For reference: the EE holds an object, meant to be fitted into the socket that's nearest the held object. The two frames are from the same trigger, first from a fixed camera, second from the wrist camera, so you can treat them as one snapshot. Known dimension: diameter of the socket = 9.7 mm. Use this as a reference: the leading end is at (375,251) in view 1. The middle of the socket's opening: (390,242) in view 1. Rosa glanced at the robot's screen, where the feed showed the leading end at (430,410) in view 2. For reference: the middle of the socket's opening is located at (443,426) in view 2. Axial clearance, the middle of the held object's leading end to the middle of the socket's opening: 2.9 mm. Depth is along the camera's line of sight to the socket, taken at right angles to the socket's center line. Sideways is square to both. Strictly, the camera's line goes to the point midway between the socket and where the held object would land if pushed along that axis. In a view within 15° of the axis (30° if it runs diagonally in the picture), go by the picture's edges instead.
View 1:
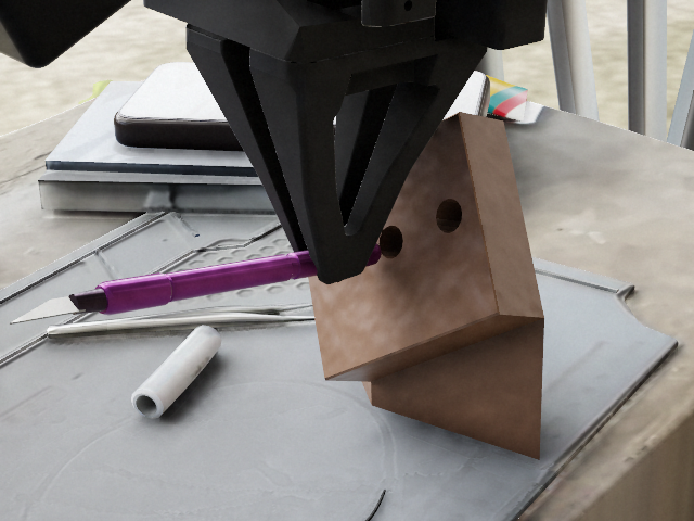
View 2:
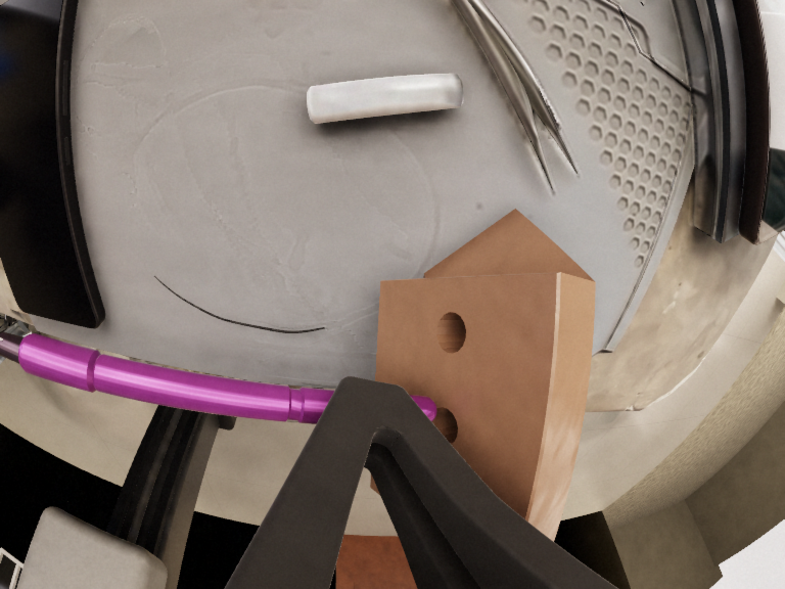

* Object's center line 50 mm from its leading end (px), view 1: (239,275)
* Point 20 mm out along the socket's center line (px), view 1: (341,236)
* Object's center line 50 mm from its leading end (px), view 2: (210,394)
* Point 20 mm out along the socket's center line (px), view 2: (374,442)
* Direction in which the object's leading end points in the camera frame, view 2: [0.89, 0.17, 0.42]
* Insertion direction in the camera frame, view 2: [0.81, 0.06, 0.58]
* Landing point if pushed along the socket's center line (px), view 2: (439,409)
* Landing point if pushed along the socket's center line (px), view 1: (382,252)

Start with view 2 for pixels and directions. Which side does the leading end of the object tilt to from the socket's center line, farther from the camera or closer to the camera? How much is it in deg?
Closer, 7°

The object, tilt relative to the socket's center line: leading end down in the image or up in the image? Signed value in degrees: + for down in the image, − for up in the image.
10

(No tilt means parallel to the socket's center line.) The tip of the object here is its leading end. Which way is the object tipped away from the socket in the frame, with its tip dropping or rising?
dropping

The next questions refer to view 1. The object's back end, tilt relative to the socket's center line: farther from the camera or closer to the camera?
Farther

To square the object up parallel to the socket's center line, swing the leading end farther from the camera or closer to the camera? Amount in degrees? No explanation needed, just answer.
Farther, 2°
